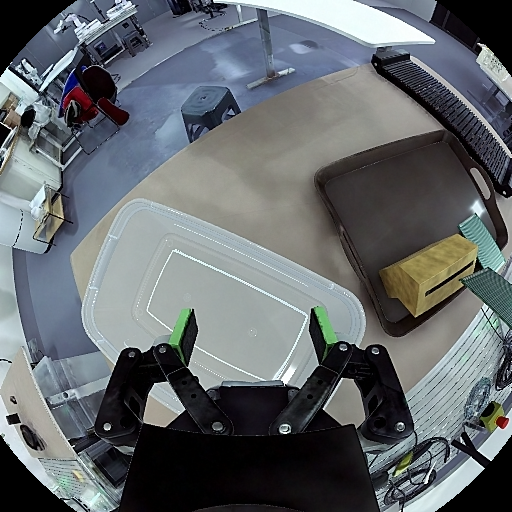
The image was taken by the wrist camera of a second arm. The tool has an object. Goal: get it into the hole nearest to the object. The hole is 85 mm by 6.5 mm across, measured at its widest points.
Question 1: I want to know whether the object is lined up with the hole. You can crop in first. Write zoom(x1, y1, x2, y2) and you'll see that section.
zoom(402, 220, 512, 330)
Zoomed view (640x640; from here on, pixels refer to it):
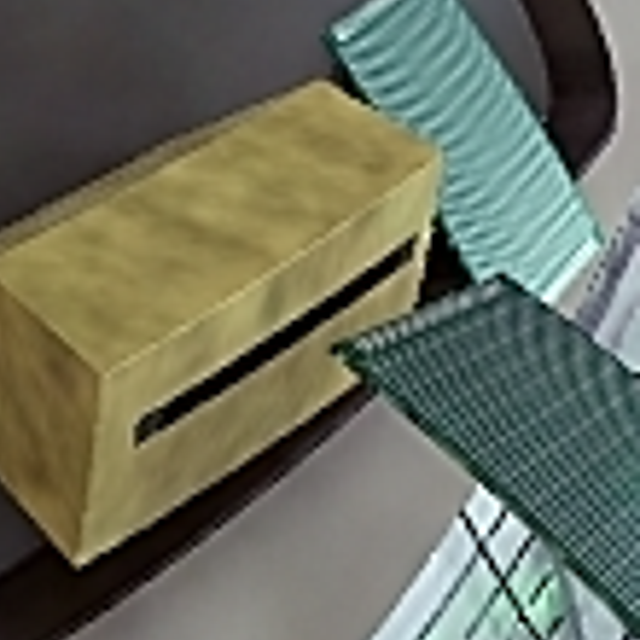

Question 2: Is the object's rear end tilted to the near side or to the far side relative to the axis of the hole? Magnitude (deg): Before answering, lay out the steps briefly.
If it were straight, the object would be seen about 68° from end-on
It's seen about 68° from end-on
Its rear end leans 68 - 68 = 0°
So: 0°

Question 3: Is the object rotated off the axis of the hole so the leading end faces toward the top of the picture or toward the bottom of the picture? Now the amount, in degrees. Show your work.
Leading end at (425, 308)
30 mm back along its center line: (523, 386)
If it were straight, that would be at (523, 385)
The difference has a component of 0.2 px toward the bottom of the picture
At about 5.09 px/mm, that's 0.2 / 5.09 = 0.0 mm
Its rear end leans asin(0.0 / 30) = 0° that way
So: 0°

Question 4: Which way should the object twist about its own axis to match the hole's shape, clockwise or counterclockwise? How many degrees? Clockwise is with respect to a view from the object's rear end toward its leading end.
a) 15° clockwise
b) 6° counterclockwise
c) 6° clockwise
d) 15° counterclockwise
d
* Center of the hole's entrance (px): (291, 334)
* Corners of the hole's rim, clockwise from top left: (162, 407), (401, 246), (396, 269), (158, 430)
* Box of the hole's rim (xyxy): [158, 246, 401, 430]
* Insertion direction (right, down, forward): [-0.06, -0.44, 0.89]
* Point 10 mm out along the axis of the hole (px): (321, 358)
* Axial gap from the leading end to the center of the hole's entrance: 22.8 mm
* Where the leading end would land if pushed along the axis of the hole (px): (354, 255)
